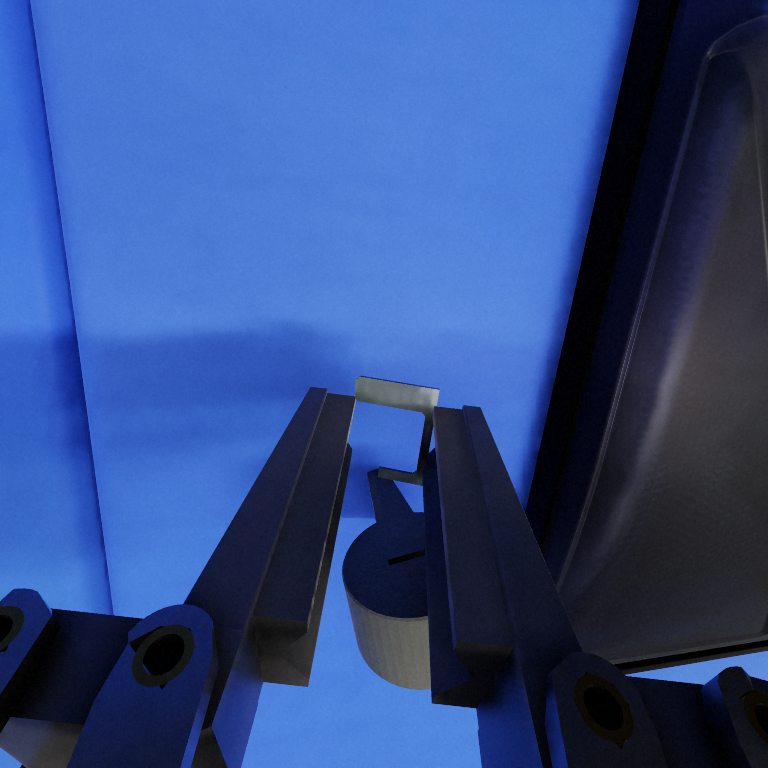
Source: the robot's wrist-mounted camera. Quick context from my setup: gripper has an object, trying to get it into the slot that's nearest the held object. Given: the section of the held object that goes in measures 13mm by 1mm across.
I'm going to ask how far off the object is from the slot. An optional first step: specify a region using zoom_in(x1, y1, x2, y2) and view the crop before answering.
zoom_in(250, 290, 570, 610)
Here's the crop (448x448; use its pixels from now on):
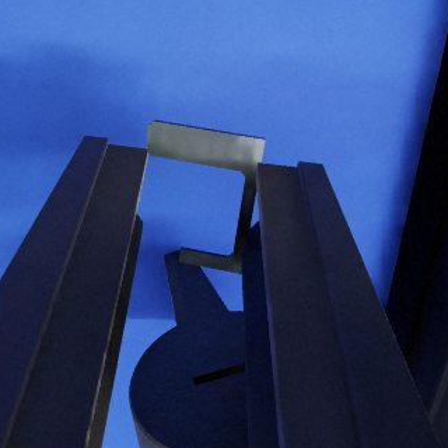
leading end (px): (210, 266)
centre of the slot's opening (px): (226, 372)
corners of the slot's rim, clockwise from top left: (192, 377), (255, 359), (259, 367), (194, 385)
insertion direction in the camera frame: [0.15, 0.94, 0.30]
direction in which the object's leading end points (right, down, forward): [-0.11, 0.94, 0.33]
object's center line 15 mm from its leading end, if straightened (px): (200, 199)
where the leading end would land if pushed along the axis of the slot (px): (225, 367)
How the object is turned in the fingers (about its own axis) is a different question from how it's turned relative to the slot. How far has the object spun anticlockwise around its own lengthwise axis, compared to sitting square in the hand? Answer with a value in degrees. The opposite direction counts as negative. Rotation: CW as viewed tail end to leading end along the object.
-8
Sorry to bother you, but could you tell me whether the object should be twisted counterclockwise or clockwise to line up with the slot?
Counterclockwise
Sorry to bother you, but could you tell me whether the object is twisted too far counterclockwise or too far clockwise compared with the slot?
Clockwise
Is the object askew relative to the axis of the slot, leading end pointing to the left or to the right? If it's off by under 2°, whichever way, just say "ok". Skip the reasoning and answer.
left
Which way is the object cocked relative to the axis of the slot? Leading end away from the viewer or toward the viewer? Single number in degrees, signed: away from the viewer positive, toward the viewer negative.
3
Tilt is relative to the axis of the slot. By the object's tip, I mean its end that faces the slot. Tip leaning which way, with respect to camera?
Away from the camera.
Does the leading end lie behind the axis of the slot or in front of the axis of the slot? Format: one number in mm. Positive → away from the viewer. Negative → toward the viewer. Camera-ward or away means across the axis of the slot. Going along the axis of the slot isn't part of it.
1.6
